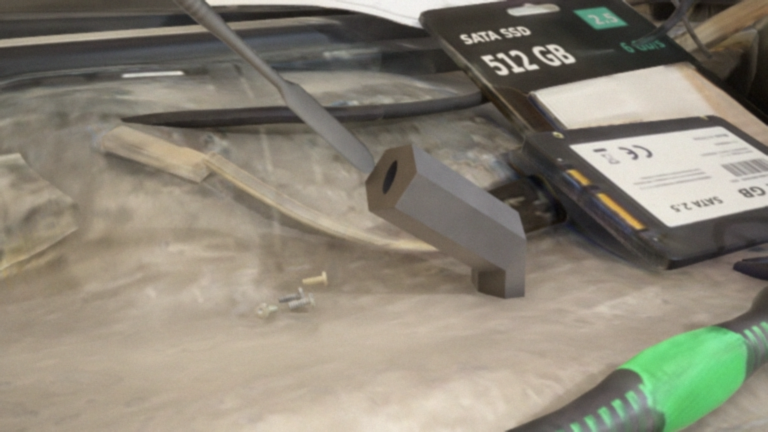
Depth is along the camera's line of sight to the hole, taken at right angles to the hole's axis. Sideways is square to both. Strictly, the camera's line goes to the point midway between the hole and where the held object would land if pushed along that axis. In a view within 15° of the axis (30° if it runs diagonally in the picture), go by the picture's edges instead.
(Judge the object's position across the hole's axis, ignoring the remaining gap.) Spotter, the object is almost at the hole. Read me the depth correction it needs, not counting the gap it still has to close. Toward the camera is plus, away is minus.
+4.7 mm
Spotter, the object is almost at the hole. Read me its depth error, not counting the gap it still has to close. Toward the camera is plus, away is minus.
-4.7 mm
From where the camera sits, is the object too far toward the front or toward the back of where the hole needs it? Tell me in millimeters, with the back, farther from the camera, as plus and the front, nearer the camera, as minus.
+4.7 mm
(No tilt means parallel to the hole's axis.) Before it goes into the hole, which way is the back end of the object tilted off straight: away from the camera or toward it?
The back end is tilted 4° toward the camera.
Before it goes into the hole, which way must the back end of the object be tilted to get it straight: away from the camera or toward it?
The back end must be tilted 4° away from the camera.
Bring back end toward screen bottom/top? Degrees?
Toward screen bottom, 9°
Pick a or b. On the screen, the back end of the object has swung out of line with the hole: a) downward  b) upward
b
